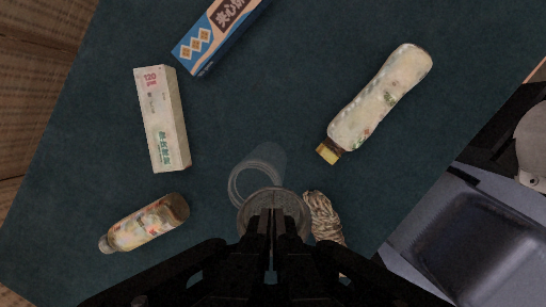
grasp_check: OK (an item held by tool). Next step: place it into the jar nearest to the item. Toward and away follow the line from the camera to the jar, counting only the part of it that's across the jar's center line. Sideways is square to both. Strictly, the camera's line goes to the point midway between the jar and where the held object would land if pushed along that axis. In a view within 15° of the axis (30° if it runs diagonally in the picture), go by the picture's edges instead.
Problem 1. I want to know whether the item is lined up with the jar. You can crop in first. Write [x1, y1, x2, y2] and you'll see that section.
[210, 110, 380, 280]
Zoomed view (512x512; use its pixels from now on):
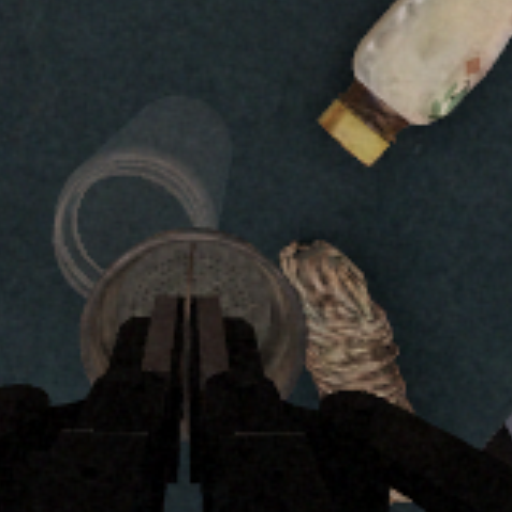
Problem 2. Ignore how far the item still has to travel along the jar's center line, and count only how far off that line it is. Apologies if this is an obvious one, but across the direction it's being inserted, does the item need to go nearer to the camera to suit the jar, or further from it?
further
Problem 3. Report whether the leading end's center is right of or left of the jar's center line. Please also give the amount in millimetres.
Right, 26 mm
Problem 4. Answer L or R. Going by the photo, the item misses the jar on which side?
R
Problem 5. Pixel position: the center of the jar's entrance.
x=126, y=242
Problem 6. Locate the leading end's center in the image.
x=193, y=312
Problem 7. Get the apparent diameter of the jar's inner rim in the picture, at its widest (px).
139 px
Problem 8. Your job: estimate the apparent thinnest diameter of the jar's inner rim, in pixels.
128 px
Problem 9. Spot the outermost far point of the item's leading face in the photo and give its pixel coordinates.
x=162, y=385
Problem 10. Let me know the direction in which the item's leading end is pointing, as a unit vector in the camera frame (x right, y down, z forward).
[0.00, -0.20, 0.98]
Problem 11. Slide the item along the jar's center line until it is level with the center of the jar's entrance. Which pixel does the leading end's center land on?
x=216, y=204
